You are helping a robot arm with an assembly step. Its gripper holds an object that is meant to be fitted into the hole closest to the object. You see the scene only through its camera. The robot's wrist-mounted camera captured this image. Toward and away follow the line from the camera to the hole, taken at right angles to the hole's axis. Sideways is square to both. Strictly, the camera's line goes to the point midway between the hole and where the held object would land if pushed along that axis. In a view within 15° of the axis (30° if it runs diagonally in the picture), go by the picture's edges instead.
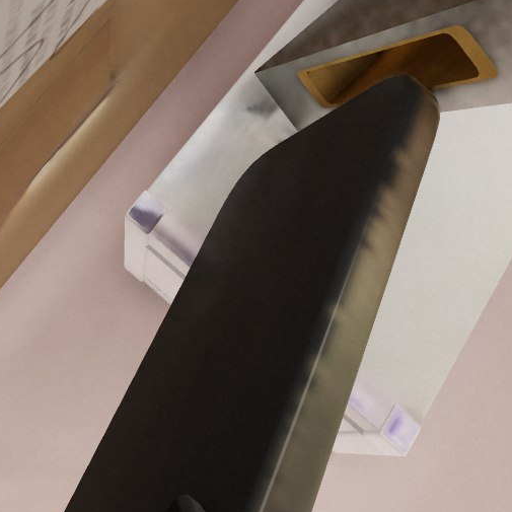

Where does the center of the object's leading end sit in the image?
x=338, y=125
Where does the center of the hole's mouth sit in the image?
x=379, y=74
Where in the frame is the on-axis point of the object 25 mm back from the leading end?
x=300, y=211
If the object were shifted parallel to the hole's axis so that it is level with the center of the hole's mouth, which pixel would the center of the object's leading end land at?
x=368, y=96
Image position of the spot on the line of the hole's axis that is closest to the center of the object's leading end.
x=347, y=103
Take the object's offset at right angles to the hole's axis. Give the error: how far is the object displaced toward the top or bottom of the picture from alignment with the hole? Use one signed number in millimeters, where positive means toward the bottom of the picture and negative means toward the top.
+2.1 mm
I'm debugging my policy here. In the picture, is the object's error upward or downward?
Downward
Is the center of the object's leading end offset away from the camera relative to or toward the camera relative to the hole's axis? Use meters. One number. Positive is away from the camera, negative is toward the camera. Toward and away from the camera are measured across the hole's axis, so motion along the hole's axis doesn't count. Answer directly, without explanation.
0.0144
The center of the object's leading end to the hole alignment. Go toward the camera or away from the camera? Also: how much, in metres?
0.0144 m toward
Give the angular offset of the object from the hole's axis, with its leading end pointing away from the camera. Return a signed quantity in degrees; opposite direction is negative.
18.1
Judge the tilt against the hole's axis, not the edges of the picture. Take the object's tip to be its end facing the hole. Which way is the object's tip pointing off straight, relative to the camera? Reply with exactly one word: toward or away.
away
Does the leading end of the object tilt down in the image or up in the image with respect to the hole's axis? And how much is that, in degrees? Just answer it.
18.4° up
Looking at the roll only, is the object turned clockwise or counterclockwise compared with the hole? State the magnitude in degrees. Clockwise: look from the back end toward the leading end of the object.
1.4° counterclockwise
